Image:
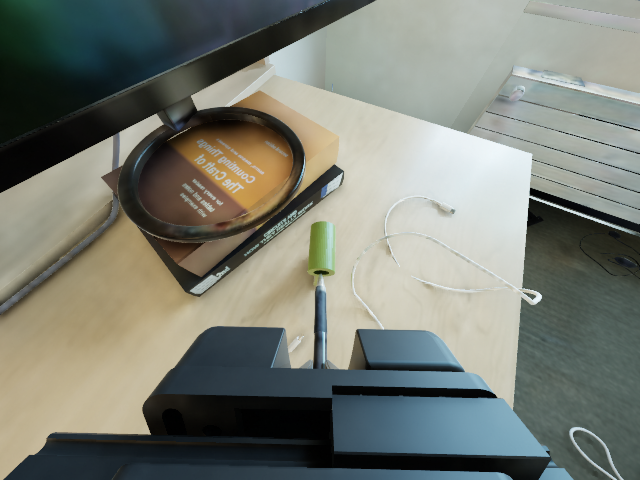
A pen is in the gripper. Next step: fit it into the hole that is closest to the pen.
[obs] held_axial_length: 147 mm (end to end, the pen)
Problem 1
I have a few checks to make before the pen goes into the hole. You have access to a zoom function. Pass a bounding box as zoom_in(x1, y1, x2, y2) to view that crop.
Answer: zoom_in(270, 230, 370, 330)
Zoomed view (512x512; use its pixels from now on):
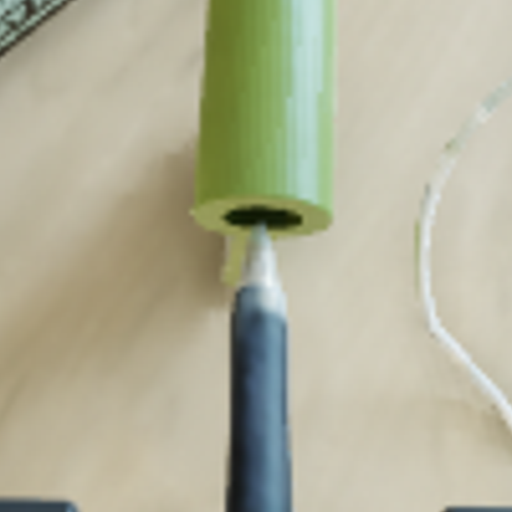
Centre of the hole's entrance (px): (262, 219)
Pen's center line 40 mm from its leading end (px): (255, 422)
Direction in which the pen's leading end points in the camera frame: [0.02, -0.68, 0.73]
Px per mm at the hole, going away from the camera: 1.5
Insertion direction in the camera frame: [0.04, -0.90, 0.44]
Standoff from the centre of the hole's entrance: 2 mm
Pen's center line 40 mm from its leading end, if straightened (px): (249, 447)
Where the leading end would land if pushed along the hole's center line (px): (259, 219)
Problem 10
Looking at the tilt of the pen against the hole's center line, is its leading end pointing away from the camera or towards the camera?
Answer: Away
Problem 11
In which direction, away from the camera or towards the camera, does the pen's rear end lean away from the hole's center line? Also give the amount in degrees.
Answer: Towards, 21.0°
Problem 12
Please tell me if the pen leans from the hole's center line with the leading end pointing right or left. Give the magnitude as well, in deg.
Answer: Left, 1.2°
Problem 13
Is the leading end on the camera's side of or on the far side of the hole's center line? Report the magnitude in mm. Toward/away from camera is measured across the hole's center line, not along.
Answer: Hard to tell from this view: somewhere between 5 mm to the camera's side and 10 mm to the far side. I'd look again from closer, or from another side.
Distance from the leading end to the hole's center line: 1 mm
